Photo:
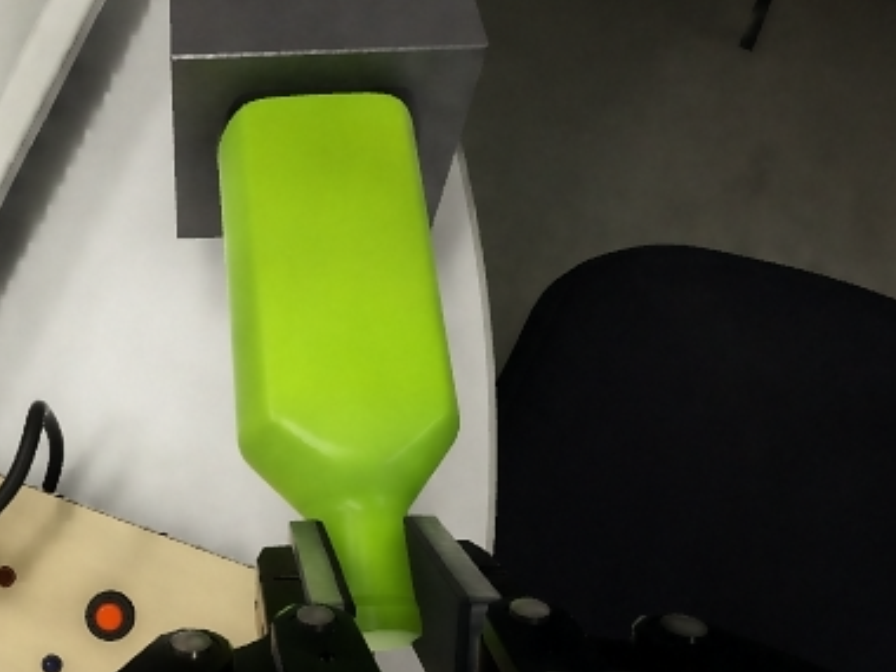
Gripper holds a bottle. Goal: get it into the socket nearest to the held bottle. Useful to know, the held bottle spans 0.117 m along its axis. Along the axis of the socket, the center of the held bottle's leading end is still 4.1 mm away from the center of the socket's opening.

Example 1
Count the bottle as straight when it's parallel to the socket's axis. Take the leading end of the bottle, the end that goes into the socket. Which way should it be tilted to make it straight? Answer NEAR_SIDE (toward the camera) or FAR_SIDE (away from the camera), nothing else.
FAR_SIDE

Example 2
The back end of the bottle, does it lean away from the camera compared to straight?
Yes

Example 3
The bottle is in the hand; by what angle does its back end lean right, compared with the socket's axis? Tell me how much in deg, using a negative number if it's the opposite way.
-1

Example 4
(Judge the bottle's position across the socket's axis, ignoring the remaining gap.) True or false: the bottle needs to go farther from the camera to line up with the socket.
True
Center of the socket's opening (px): (317, 146)
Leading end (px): (313, 141)
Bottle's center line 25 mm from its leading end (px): (323, 228)
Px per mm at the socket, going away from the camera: 3.3
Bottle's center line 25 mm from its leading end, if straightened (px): (323, 217)
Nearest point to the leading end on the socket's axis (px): (318, 158)
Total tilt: 8°
